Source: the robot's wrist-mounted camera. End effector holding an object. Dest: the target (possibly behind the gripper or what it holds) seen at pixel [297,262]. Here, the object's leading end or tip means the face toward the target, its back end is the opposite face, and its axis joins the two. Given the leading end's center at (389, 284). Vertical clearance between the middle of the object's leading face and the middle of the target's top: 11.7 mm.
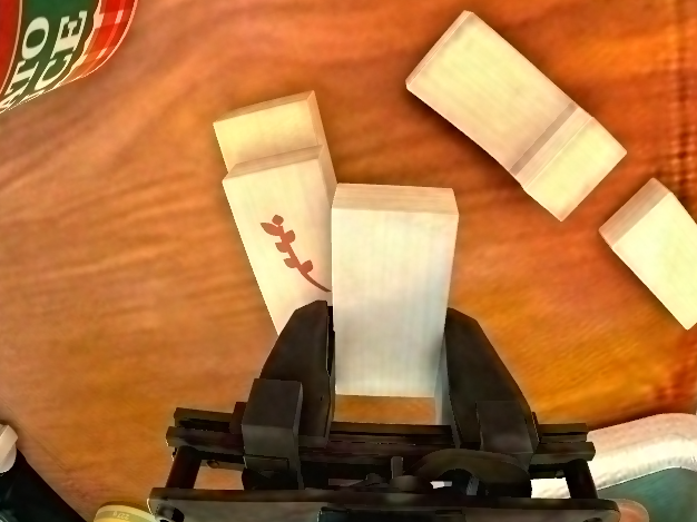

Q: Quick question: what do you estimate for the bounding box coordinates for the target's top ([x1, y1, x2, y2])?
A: [219, 157, 367, 346]
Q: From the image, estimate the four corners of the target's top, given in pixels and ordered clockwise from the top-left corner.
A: (219, 180), (320, 157), (367, 333), (281, 346)
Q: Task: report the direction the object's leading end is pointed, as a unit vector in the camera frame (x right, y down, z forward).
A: [-0.04, -0.53, 0.85]
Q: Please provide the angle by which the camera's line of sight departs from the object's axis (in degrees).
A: 35 degrees
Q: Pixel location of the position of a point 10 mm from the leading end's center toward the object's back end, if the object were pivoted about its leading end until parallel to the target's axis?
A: (390, 304)
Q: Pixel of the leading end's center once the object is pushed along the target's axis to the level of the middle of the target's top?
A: (389, 263)
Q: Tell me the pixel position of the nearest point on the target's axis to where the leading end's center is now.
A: (291, 282)
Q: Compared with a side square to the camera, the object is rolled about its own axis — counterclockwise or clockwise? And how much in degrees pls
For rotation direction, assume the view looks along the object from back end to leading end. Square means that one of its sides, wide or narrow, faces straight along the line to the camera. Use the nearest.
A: clockwise, 2 degrees
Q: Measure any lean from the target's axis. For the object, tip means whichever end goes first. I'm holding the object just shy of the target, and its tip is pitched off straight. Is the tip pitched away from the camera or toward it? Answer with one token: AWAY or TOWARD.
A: TOWARD
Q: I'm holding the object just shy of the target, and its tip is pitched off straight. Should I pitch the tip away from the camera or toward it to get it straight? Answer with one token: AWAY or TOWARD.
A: AWAY
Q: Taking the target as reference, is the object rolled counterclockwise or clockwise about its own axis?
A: clockwise
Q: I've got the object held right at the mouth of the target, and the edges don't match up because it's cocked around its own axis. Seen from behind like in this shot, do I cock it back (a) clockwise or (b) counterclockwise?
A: b
